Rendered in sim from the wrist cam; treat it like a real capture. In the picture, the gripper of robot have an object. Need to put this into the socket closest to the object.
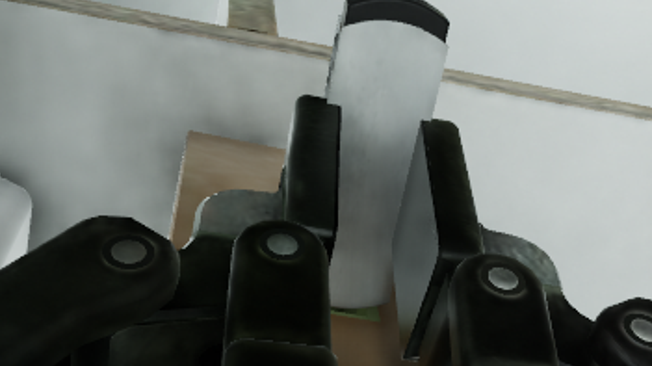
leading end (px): (336, 304)
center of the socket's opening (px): (316, 295)
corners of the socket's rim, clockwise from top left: (266, 274), (362, 291), (367, 316), (267, 299)
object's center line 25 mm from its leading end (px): (363, 176)
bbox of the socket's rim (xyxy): [266, 274, 367, 316]
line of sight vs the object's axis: 62 degrees

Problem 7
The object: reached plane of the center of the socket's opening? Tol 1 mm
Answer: yes
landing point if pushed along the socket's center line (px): (335, 306)

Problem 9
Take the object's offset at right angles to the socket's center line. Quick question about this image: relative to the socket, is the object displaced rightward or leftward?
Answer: It's displaced rightward.

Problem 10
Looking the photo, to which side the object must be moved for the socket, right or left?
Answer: Left

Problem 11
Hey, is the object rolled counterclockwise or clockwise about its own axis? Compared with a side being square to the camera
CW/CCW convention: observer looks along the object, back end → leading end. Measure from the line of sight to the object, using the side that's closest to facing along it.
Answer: counterclockwise

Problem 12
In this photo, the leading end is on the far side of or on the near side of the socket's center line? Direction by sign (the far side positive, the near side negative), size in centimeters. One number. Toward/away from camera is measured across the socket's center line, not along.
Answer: -0.21

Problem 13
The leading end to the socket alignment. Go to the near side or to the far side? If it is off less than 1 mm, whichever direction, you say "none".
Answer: far side

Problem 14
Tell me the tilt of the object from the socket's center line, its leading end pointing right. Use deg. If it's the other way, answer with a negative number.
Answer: 3
